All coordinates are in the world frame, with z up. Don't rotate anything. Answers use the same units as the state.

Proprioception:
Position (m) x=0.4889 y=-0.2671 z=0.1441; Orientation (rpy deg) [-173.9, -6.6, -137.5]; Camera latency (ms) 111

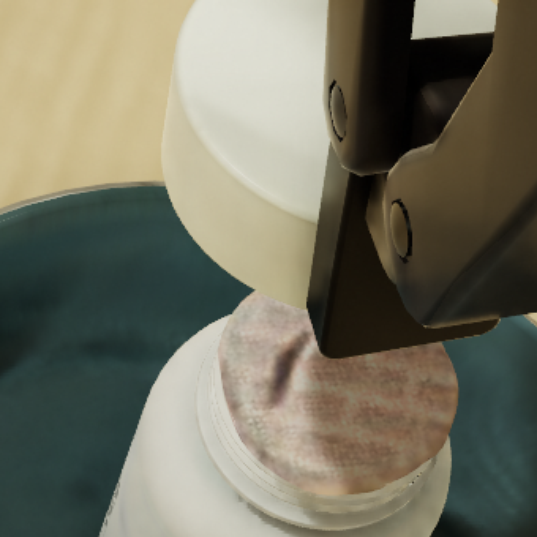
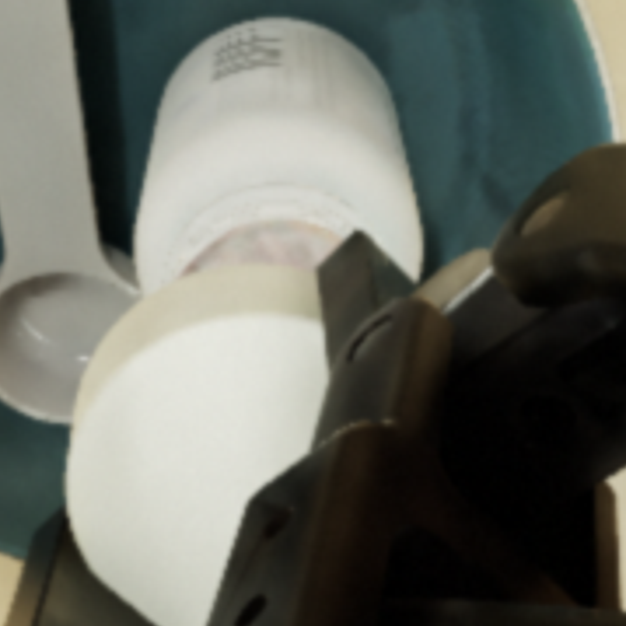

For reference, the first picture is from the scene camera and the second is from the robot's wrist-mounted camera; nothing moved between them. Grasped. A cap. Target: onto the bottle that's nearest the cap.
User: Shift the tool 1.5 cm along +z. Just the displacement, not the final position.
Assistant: x=0.0000 y=0.0000 z=0.0150

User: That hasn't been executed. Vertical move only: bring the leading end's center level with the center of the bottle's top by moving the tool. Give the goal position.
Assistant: x=0.4889 y=-0.2671 z=0.0945
